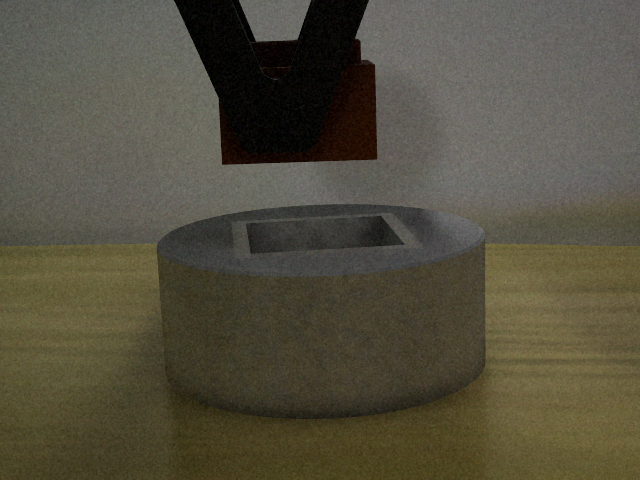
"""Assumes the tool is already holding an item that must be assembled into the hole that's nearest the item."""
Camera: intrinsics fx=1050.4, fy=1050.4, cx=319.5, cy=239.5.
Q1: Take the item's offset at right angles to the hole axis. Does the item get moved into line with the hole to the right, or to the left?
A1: right

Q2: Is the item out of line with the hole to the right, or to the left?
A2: left

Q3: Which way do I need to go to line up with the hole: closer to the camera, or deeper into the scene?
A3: Deeper into the scene.

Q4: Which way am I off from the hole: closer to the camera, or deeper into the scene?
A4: Closer to the camera.

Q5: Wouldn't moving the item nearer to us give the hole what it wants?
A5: No
